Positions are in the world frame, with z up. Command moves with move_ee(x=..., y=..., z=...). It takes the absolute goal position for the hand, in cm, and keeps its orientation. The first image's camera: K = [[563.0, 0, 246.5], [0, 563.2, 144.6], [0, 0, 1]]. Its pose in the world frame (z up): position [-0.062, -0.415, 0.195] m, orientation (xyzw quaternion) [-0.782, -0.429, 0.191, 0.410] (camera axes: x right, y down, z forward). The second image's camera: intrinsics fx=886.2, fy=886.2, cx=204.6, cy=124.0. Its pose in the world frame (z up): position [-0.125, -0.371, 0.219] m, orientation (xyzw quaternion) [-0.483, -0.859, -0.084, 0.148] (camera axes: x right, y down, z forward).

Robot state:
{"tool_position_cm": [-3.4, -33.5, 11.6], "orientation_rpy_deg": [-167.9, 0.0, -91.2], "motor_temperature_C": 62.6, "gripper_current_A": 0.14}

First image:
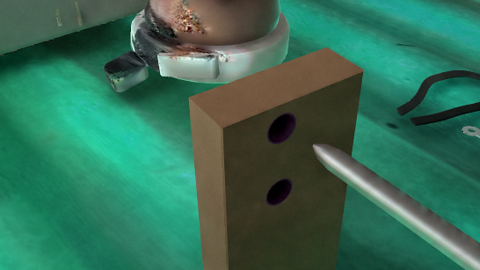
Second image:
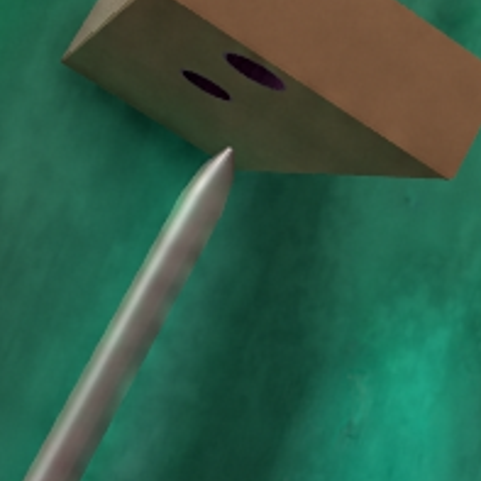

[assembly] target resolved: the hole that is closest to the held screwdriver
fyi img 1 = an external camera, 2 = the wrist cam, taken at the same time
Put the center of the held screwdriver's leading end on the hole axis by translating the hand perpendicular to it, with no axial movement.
move_ee(x=-3.4, y=-33.7, z=11.6)
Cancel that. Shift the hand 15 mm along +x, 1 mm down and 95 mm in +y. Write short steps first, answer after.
Now at [-3.4, -33.5, 11.6]
Move by [1.5, 9.5, -0.1]
x: -3.4 + 1.5 = -1.9
y: -33.5 + 9.5 = -24.0
z: 11.6 - 0.1 = 11.5
So: move_ee(x=-1.9, y=-24.0, z=11.5)
